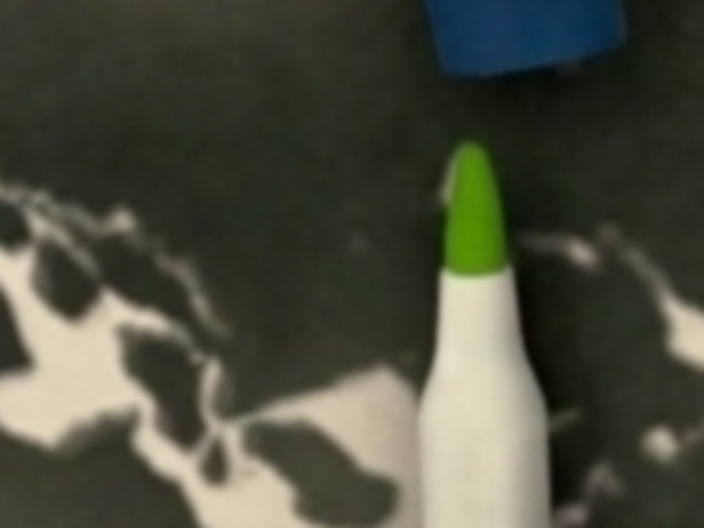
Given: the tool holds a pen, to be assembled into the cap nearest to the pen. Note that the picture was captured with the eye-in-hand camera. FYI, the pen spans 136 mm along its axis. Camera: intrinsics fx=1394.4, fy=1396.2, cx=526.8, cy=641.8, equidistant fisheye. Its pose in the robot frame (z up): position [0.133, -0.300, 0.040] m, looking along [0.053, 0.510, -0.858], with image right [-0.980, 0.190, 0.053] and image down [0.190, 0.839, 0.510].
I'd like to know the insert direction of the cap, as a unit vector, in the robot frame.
[0.00, -1.00, 0.00]
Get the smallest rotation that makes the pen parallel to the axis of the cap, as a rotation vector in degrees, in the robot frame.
[0, 0, 10]
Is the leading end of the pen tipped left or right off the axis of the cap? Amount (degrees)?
right, 10°
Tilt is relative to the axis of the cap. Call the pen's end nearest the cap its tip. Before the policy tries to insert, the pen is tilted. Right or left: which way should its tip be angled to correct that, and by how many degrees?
Left, 10 degrees
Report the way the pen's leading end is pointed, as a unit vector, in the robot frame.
[-0.17, -0.99, 0.01]
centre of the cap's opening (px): (534, 54)
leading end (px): (471, 144)
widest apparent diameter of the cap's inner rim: 160 px
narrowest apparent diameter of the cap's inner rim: 20 px
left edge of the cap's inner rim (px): (455, 70)
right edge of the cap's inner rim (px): (614, 39)
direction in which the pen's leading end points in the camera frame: [-0.02, -0.86, -0.52]
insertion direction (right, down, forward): [-0.19, -0.84, -0.51]
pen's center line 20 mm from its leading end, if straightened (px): (536, 449)
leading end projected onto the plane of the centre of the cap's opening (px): (456, 71)
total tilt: 10°
